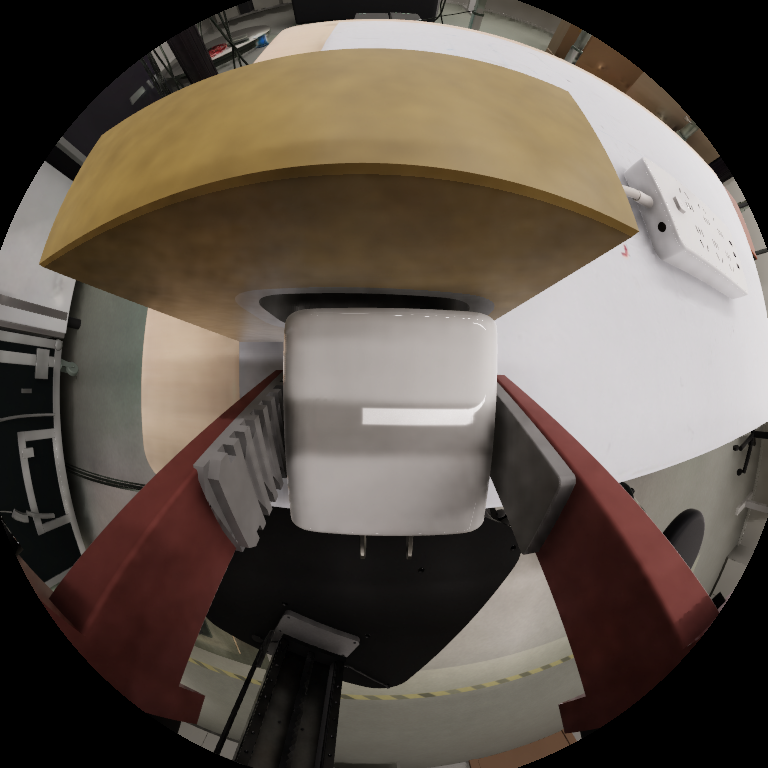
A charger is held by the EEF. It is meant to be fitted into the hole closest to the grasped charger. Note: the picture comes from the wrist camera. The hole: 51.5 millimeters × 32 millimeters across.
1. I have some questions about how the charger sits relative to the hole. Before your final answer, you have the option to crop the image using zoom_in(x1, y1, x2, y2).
zoom_in(220, 160, 690, 630)
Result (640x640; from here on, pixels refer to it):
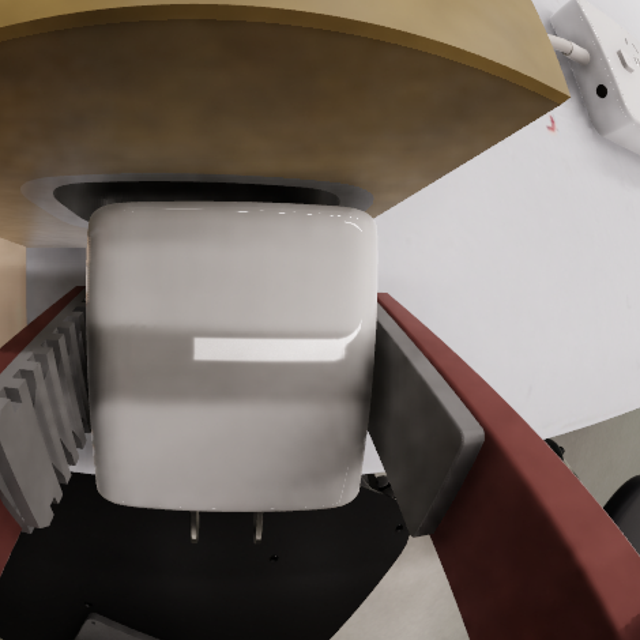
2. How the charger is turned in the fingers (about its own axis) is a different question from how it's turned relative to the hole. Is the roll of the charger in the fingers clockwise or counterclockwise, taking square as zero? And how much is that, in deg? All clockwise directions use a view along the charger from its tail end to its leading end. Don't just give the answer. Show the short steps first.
Across its leading end, its midline runs from (104, 216) to (359, 221)
Square in the fingers, that would run from (105, 216) to (359, 220)
So it's rolled about 1° clockwise
So: 1° clockwise
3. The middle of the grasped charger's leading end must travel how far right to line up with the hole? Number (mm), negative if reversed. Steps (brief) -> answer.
Leading end at (232, 215), hole at (196, 209)
Gap along the axis ≈ 2.4 mm
Pushed straight in, it lands at (233, 202)
Its miss has a component of 36.5 px right
Scale that way ≈ 5.41 px/mm
Offset = 36.5 / 5.41 = 6.7 mm
So: -6.7
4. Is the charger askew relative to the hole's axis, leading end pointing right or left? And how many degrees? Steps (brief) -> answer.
Leading end at (232, 215)
50 mm back along its center line: (227, 481)
If it were straight, that would be at (223, 489)
The difference has a component of 5.0 px right
At about 5.29 px/mm, that's 5.0 / 5.29 = 0.9 mm
Its tail end leans asin(0.9 / 50) = 1° that way, so its leading end points left
So: 1° left
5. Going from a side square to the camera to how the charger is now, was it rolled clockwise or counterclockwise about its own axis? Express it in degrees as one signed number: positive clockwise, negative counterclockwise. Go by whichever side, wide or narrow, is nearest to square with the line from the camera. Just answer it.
1
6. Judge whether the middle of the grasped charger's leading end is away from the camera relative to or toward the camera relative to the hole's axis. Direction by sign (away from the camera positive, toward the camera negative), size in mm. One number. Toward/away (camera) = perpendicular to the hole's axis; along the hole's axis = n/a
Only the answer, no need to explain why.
-5.6
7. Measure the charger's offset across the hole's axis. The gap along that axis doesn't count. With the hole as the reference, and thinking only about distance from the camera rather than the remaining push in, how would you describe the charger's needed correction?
Further from the camera
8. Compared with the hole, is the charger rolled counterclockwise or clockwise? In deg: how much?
2° counterclockwise
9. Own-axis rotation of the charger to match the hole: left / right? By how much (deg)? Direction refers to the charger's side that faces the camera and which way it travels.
2° right
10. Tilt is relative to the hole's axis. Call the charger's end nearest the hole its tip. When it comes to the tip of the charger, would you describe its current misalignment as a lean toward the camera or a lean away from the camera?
Toward
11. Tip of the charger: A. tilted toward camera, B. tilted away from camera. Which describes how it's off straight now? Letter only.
A
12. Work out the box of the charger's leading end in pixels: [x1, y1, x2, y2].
[77, 200, 388, 231]
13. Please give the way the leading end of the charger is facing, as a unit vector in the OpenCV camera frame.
[0.02, -1.00, -0.04]
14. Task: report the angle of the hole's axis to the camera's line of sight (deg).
74
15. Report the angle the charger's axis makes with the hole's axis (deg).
4
